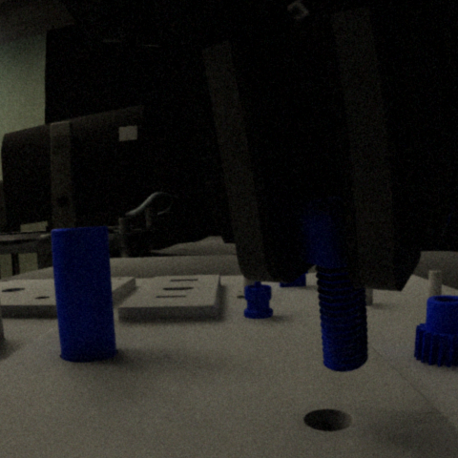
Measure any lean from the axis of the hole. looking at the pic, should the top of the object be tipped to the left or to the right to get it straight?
right
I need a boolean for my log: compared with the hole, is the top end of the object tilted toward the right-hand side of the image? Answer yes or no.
no
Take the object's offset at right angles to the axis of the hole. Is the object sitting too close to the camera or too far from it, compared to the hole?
Too far
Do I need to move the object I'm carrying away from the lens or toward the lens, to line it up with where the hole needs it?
I need to move it toward the lens.
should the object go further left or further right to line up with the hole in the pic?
further left
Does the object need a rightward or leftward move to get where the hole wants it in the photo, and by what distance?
Leftward, 2.5 mm
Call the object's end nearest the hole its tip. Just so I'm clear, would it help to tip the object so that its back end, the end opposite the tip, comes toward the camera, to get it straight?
No
